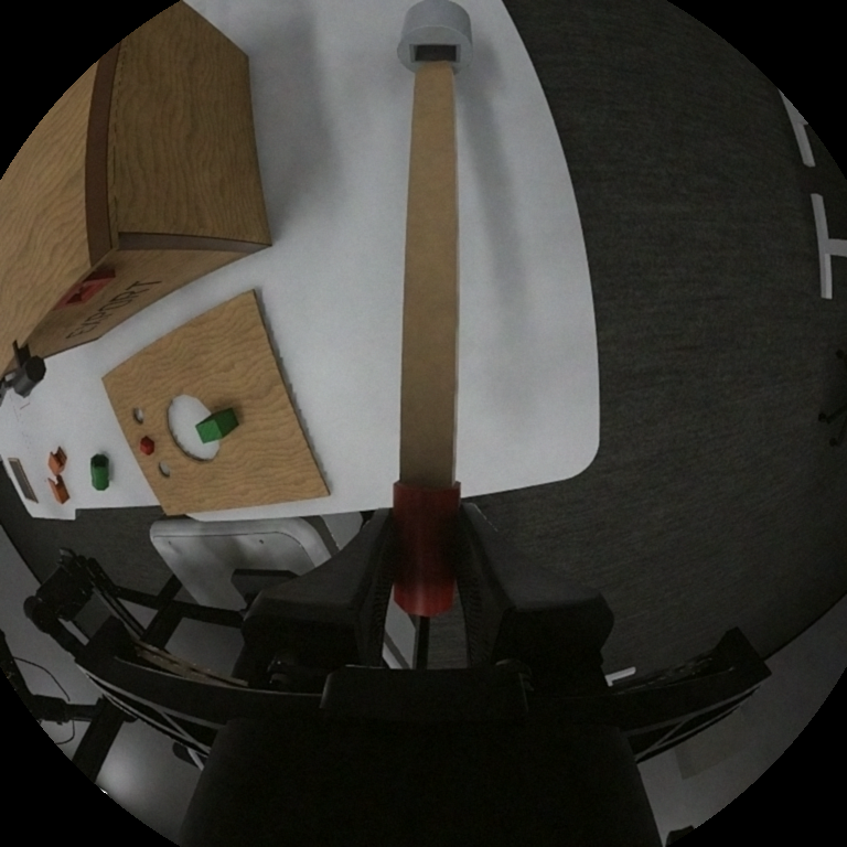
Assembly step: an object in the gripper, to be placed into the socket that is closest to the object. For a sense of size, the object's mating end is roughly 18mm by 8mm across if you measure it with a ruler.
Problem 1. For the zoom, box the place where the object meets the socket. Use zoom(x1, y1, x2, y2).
zoom(370, 20, 490, 140)
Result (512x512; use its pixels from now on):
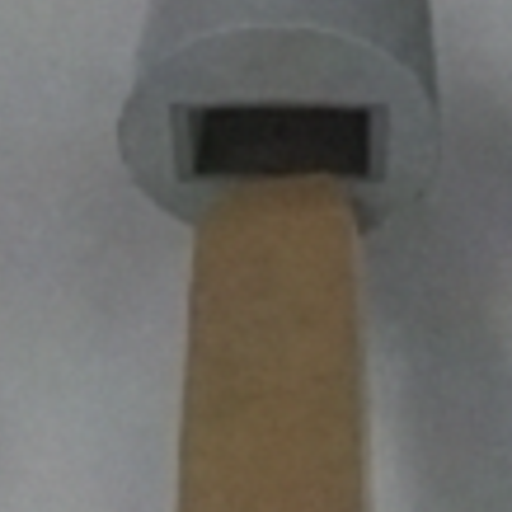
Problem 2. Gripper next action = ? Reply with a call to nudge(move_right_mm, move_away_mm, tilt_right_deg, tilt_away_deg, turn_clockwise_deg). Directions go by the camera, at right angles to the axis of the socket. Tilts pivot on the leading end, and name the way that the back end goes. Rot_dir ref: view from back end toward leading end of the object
nudge(-0.3, -3.9, -1, 0, 11)
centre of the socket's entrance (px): [279, 141]
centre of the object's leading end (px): [279, 185]
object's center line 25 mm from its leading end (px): [278, 288]
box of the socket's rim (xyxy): [186, 109, 370, 176]
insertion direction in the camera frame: [0.05, -1.00, -0.06]
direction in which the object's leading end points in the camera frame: [0.02, -1.00, -0.07]
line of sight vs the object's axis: 33 degrees
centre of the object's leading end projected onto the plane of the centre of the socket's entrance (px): [280, 164]
